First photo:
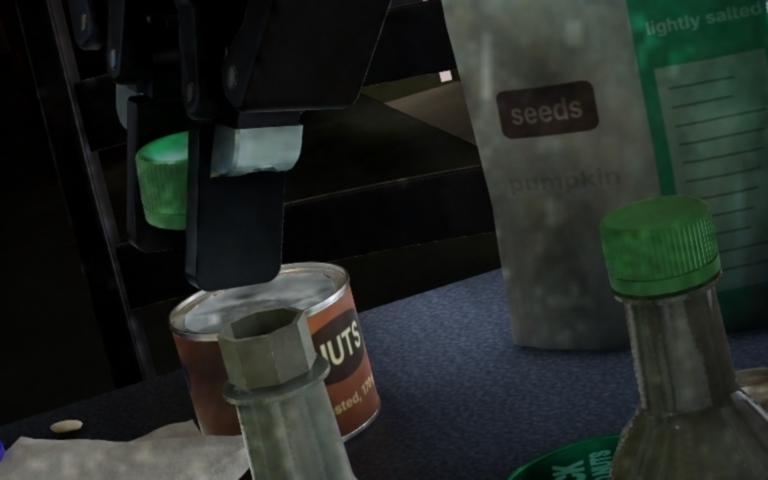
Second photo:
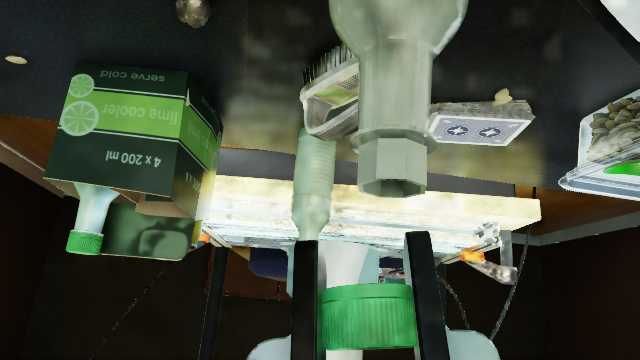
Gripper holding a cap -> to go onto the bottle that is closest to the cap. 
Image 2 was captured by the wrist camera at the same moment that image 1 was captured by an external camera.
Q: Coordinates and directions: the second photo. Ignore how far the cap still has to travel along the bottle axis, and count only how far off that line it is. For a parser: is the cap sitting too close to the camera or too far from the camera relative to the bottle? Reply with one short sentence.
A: It is too far from the camera.

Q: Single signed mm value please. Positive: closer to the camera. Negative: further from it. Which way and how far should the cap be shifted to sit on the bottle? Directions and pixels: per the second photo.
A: 4.0

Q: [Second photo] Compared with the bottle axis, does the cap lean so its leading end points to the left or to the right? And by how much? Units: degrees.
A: left, 7°

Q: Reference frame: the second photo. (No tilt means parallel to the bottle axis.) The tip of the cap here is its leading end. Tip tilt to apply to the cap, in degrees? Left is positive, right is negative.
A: -7°

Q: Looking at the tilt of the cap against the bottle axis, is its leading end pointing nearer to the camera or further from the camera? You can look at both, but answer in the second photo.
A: further

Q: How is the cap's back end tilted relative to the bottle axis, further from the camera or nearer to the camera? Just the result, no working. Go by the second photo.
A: nearer
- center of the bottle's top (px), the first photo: (260, 323)
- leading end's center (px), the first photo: (201, 209)
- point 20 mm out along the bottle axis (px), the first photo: (239, 243)
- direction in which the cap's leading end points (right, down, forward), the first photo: [0.11, 0.93, 0.35]
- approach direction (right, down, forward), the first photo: [0.23, 0.93, 0.28]
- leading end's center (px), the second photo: (365, 289)
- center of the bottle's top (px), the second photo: (391, 189)
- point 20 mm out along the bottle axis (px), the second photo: (389, 256)
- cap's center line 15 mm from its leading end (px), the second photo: (370, 345)
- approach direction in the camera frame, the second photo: [0.08, -0.95, 0.30]
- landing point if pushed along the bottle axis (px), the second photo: (370, 191)
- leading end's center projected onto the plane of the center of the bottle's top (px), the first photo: (233, 325)

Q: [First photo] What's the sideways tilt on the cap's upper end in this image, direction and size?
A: Right, 6°

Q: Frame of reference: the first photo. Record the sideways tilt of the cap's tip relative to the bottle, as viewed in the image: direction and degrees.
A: Left, 6°
